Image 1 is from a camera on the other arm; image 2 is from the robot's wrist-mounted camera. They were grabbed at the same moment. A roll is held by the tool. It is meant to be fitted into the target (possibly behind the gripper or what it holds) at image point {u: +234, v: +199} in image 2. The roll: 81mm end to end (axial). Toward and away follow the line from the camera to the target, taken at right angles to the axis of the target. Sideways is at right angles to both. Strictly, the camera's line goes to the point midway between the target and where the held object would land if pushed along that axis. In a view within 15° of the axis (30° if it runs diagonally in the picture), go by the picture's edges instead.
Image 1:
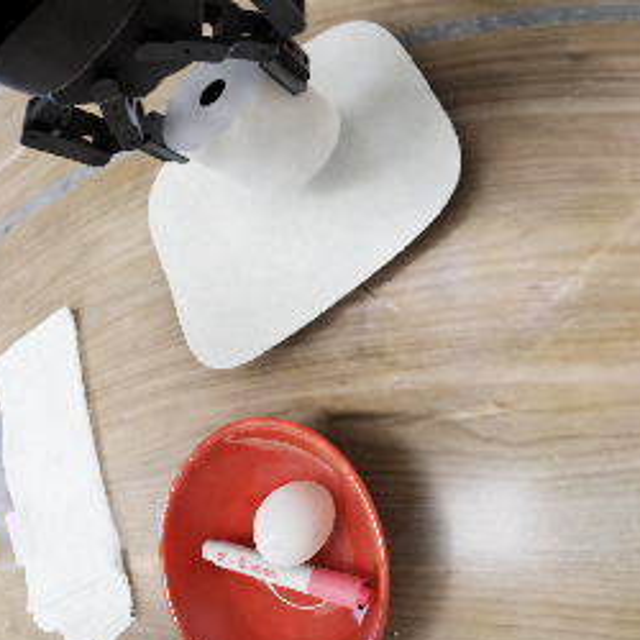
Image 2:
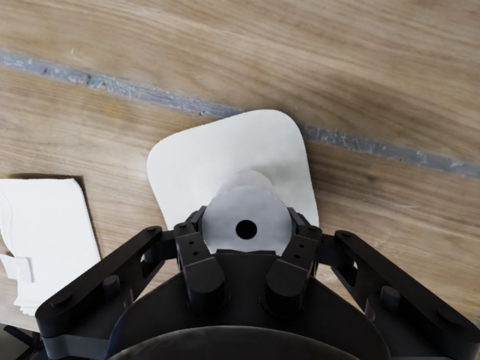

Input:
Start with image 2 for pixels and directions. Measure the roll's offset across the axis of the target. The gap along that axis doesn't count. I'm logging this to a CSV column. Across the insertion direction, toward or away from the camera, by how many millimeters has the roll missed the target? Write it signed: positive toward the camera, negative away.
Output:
11
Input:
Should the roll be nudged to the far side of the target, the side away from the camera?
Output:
Yes
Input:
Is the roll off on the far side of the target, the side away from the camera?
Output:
No
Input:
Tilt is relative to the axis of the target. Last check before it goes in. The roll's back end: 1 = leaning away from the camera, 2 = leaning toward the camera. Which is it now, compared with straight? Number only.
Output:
1
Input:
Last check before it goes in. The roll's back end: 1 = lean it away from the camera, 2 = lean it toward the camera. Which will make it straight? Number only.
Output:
2
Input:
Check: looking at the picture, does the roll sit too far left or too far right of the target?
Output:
Too far right
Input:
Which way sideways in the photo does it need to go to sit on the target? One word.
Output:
left
